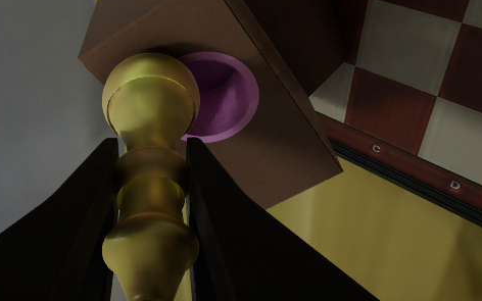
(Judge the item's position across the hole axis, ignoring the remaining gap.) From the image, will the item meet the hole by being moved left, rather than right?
No
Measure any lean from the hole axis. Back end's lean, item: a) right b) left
a
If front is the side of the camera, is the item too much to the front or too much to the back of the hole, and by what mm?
Too much to the front, 6 mm.
